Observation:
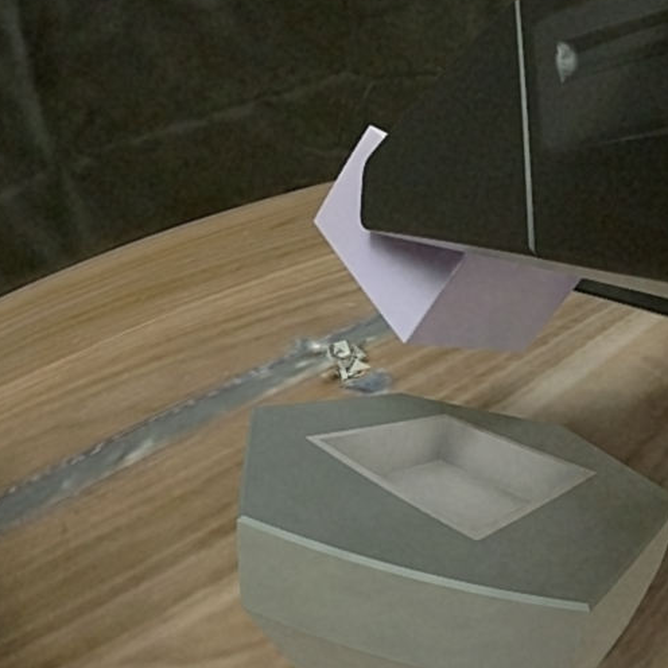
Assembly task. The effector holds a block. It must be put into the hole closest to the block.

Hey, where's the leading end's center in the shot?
(420, 288)
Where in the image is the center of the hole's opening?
(456, 459)
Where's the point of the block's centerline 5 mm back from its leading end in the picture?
(435, 266)
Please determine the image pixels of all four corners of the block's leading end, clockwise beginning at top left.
(312, 221), (431, 255), (523, 353), (403, 344)
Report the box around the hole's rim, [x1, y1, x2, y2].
[319, 417, 584, 530]
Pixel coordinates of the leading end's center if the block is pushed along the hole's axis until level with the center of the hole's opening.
(396, 439)
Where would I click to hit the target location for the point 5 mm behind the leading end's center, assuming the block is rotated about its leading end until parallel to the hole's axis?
(425, 260)
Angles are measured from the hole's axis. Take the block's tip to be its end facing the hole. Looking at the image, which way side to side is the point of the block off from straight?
Left
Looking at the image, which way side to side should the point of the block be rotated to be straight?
Right
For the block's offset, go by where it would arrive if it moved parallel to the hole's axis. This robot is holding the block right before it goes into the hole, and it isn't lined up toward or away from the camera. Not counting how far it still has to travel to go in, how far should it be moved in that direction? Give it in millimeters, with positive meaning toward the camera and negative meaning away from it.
+4.8 mm
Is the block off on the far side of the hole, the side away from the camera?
Yes
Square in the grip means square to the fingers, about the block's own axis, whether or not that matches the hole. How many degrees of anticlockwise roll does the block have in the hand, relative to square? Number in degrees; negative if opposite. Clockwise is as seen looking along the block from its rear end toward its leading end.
0
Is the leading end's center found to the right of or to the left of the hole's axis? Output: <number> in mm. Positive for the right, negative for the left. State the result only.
-11.2
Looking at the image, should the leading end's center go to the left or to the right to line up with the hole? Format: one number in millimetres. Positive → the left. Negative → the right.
-11.2
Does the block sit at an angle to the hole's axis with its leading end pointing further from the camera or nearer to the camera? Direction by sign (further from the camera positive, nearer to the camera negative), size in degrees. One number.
17
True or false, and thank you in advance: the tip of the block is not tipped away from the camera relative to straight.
False
